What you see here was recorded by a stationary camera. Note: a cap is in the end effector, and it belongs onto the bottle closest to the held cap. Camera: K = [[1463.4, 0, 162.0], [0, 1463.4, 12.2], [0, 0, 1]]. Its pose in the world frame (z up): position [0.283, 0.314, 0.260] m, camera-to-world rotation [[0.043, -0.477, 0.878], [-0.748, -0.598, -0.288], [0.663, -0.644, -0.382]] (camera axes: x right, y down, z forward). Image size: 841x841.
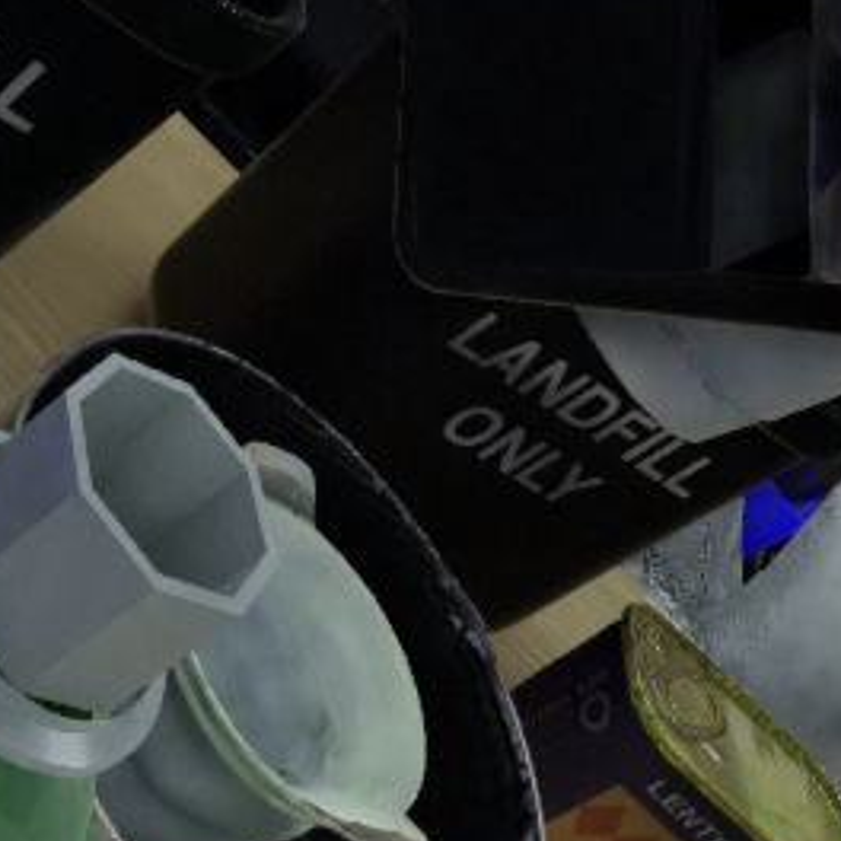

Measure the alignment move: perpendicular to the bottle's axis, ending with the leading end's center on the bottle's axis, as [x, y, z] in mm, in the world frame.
[3.0, 5.1, 0.0]
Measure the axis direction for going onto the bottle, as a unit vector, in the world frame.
[0.00, 0.00, -1.00]
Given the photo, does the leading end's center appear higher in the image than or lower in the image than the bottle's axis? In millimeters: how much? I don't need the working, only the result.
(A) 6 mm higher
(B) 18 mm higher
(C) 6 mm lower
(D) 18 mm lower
C
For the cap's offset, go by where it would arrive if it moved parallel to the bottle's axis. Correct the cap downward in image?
No
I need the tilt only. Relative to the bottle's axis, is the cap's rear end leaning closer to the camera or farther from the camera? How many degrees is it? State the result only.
closer, 1°
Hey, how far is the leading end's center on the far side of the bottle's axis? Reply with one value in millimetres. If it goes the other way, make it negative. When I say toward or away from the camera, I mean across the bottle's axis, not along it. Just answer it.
0
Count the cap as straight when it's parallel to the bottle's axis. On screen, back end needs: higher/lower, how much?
Higher, 13°
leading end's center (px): (607, 242)
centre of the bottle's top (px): (174, 477)
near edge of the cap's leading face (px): (558, 286)
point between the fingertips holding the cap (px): (500, 144)
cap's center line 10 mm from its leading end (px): (737, 188)
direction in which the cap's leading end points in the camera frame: [-0.77, 0.45, 0.45]
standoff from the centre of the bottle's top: 42 mm
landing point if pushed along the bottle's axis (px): (218, 534)
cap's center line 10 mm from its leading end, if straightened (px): (718, 159)
